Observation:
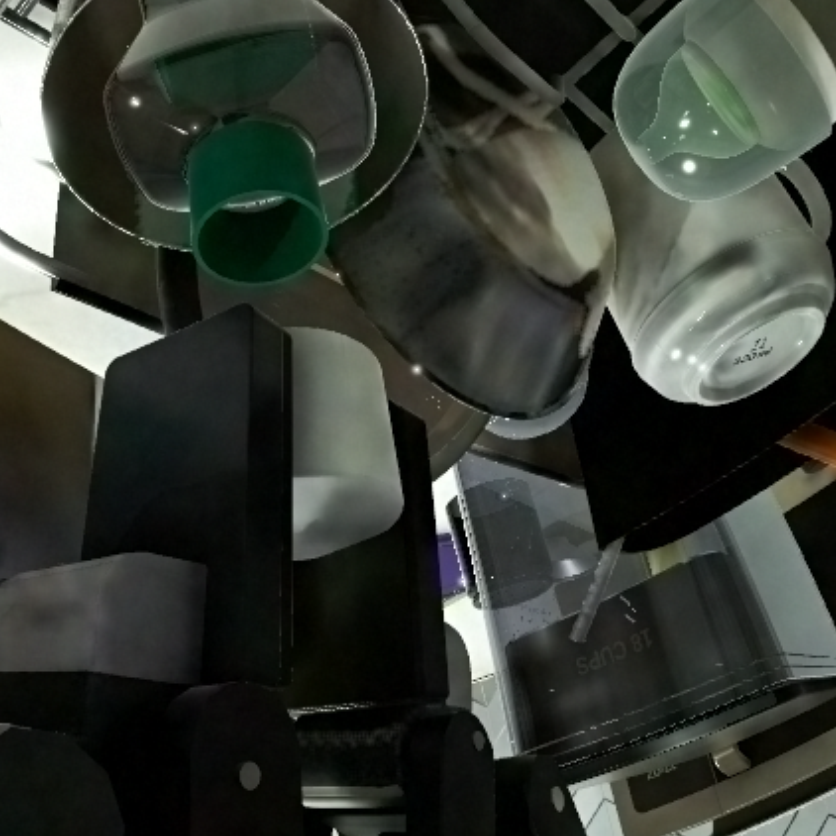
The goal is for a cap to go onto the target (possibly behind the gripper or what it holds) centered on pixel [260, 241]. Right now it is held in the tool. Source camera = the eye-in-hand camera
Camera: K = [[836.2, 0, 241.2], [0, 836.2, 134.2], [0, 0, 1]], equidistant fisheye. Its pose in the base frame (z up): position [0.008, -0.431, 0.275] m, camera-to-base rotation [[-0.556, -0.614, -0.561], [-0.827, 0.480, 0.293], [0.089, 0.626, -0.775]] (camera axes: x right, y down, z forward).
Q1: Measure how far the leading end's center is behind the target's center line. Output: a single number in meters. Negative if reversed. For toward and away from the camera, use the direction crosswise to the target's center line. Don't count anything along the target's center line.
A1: -0.0051
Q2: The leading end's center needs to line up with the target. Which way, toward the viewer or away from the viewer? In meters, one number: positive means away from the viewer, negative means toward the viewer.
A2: +0.0051
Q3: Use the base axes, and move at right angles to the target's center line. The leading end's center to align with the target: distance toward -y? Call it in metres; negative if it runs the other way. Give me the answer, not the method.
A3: -0.0025
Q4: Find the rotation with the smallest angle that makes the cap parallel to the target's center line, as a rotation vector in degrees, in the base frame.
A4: [2, -2, 0]
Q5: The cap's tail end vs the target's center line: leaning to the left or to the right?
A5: left
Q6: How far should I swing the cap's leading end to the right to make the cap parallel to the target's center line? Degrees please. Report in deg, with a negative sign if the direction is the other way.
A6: -2.5
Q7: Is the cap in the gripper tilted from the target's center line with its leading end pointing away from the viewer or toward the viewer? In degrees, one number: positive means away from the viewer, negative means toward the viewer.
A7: +0.5
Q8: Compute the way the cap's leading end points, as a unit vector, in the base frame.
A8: [-0.03, -0.04, -1.00]
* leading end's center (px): (283, 386)
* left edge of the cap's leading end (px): (185, 396)
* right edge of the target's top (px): (329, 231)
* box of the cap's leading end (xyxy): [184, 325, 381, 436]
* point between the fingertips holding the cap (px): (285, 392)
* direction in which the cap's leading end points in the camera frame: [-0.04, -0.63, 0.78]
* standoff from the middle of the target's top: 0.0288 m
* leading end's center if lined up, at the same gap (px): (285, 408)
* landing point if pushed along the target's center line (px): (258, 217)
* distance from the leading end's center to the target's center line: 0.0051 m
